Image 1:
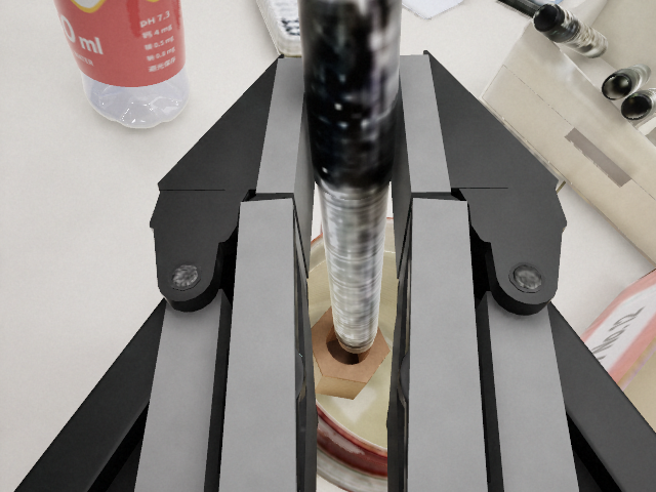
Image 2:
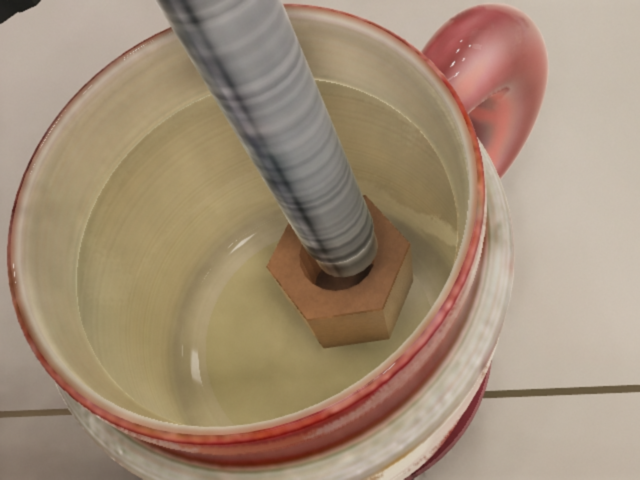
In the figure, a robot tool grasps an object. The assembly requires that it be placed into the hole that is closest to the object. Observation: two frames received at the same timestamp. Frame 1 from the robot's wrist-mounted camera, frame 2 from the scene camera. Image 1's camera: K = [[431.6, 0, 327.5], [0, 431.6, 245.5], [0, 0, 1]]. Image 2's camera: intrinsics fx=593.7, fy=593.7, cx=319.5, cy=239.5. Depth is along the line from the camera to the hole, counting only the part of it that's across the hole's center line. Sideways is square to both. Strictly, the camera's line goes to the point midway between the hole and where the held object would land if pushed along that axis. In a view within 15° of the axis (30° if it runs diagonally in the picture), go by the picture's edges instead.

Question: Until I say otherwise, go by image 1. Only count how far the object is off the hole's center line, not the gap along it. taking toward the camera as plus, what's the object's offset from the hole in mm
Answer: -3.0 mm
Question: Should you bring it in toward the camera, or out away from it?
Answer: In toward the camera
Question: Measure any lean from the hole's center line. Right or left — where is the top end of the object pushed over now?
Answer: It is pushed over to the left.
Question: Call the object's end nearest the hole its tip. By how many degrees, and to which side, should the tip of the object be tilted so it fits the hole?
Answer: 12° to the left
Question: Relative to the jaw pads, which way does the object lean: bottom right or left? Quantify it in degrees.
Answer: 1° right
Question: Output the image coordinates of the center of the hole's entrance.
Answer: [348, 342]
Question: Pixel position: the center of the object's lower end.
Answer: [356, 337]
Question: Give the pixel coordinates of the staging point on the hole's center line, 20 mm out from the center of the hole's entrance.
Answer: [359, 323]
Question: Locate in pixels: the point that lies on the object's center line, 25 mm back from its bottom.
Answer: [355, 312]
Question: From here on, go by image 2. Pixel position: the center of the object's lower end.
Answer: [348, 253]
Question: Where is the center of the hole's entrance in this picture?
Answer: [337, 254]
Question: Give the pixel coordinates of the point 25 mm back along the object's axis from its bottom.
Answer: [317, 192]
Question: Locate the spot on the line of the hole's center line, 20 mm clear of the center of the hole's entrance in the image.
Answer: [324, 218]
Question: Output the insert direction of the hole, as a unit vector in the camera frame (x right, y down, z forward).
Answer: [0.17, 0.43, 0.89]
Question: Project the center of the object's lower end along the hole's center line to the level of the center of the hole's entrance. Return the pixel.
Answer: [349, 256]
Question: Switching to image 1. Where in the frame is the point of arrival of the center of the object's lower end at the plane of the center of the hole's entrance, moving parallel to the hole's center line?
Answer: [355, 338]
